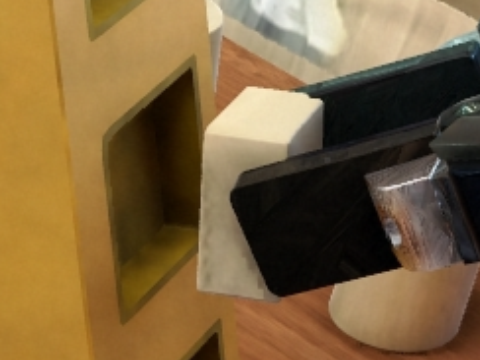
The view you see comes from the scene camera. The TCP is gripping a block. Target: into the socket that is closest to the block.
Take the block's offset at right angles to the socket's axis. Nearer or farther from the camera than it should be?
nearer
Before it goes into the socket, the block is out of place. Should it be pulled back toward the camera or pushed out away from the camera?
Pushed out
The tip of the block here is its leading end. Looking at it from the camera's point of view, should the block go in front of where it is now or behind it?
behind
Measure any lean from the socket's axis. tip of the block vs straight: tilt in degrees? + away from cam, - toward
-12°
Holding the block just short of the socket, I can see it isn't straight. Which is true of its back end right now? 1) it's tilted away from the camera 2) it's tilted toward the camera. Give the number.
1
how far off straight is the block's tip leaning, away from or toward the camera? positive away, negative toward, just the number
-12°
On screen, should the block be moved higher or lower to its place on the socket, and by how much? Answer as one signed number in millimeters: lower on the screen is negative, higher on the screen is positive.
-2 mm
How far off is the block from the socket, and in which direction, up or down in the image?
2 mm up
